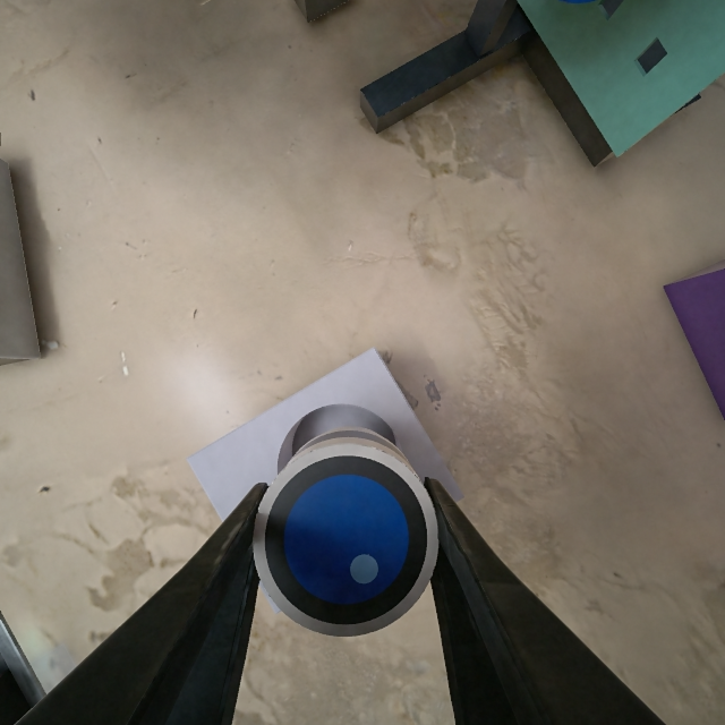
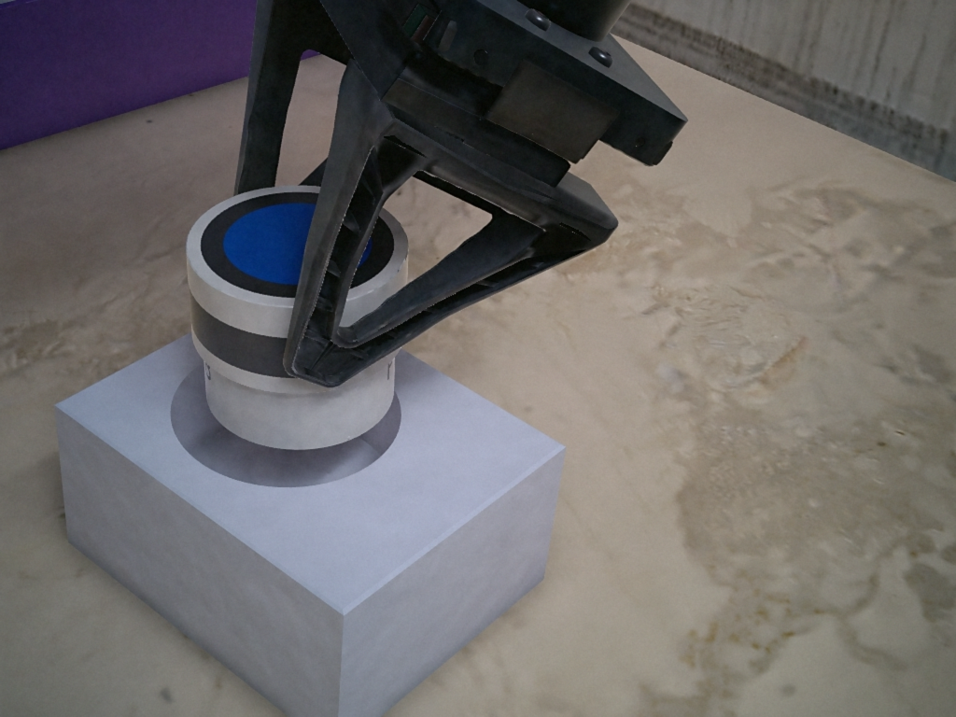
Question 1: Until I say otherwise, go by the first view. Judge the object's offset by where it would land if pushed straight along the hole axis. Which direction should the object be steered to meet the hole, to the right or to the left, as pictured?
It should be steered to the left.
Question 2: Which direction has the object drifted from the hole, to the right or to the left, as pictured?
It has drifted to the right.
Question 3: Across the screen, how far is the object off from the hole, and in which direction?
4.9 mm to the right
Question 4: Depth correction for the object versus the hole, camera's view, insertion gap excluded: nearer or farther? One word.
nearer
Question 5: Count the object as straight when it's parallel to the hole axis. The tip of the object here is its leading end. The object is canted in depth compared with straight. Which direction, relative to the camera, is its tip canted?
Away from the camera
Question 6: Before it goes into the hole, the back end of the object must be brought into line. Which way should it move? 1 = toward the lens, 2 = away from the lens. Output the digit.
2
